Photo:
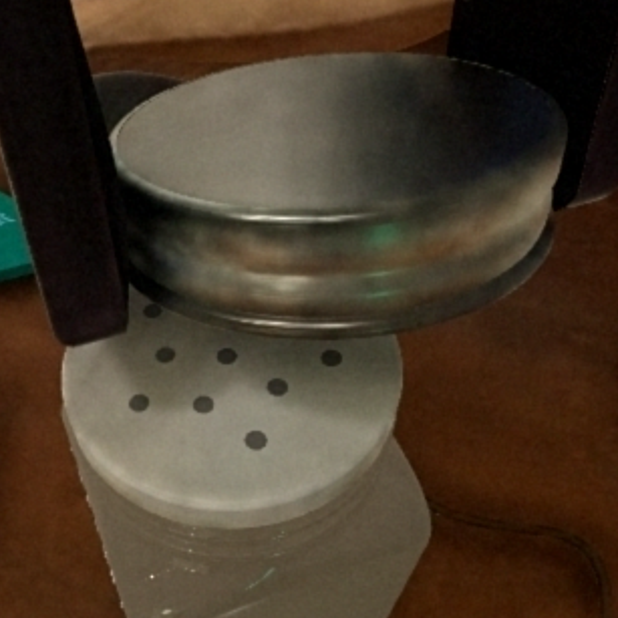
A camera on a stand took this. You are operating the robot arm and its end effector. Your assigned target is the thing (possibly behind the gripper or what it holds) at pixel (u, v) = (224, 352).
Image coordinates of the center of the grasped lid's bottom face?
(314, 219)
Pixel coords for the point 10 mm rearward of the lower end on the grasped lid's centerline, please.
(317, 127)
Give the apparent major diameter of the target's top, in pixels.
343 px
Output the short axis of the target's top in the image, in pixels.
266 px
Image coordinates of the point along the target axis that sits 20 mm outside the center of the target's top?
(219, 219)
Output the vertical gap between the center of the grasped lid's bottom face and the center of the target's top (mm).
11 mm
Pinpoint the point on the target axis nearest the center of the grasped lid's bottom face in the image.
(222, 284)
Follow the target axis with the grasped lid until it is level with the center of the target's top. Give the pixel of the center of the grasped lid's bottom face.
(307, 291)
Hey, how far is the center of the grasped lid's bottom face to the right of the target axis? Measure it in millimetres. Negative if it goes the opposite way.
9
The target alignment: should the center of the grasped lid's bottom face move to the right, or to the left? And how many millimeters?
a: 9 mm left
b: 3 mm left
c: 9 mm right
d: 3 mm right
a
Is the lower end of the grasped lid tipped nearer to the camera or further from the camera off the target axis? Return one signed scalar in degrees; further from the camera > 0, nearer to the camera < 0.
-14
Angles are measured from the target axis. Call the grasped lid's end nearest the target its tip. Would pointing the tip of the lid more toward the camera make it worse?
Yes
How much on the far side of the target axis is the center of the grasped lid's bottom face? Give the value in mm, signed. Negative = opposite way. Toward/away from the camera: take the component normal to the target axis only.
10
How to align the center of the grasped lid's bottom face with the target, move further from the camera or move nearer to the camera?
nearer
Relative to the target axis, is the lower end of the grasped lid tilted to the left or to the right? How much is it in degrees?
right, 3 degrees
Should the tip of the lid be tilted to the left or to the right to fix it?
The tip should be tilted to the left.
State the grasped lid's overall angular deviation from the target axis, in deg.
14 degrees
